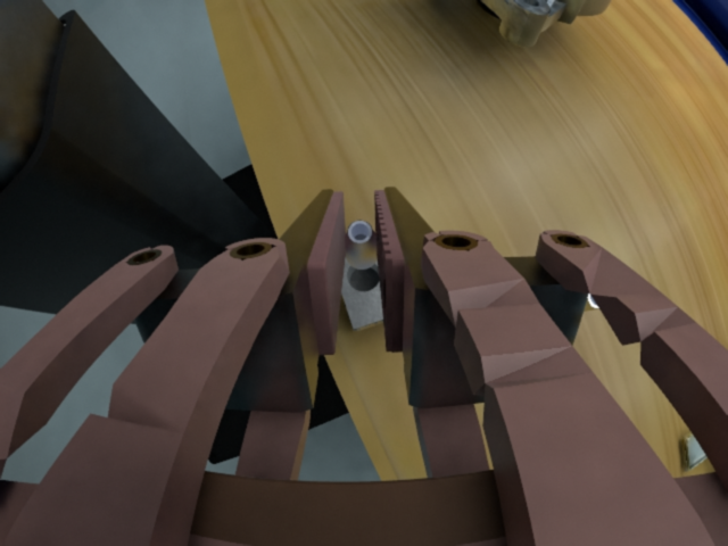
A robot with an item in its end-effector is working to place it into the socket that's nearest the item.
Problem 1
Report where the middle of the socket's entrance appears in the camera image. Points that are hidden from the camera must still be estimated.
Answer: (363, 275)
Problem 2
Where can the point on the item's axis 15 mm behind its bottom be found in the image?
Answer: (360, 241)
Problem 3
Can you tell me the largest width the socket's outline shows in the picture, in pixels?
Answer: 33
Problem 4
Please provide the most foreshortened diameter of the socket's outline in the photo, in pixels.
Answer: 32
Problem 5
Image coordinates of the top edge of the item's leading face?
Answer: (361, 237)
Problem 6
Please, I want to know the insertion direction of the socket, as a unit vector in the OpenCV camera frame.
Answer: [0.03, 0.19, 0.98]
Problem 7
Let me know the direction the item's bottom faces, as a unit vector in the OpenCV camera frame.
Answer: [0.02, 0.19, 0.98]
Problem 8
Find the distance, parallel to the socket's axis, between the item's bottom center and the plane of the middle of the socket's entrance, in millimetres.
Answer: Hard to tell when looking along the axis: probably 17 to 32 mm. A side view would help.
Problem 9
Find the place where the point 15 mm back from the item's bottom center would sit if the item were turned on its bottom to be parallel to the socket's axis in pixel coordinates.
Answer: (360, 241)
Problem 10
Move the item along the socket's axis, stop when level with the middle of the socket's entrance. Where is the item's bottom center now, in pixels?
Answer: (363, 265)
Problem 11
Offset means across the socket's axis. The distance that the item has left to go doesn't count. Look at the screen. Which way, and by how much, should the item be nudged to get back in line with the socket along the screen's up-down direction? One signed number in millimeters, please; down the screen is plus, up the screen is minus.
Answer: +3.9 mm
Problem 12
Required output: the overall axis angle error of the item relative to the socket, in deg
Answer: 1
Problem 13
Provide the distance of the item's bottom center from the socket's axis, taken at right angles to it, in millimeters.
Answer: 3.9
